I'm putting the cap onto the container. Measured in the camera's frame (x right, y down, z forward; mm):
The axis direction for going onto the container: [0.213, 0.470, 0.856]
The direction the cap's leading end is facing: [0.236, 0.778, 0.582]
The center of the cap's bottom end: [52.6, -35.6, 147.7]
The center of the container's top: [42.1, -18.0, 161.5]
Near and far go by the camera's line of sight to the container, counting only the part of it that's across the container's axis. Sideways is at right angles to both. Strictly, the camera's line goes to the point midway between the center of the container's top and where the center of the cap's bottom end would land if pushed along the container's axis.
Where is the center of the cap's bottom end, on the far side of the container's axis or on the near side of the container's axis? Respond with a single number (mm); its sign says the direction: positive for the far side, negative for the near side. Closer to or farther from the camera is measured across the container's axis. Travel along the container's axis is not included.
12

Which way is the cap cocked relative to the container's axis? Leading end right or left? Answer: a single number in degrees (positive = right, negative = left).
7.0

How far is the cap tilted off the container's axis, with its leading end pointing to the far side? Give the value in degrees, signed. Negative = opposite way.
-22.8

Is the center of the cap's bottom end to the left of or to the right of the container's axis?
Right
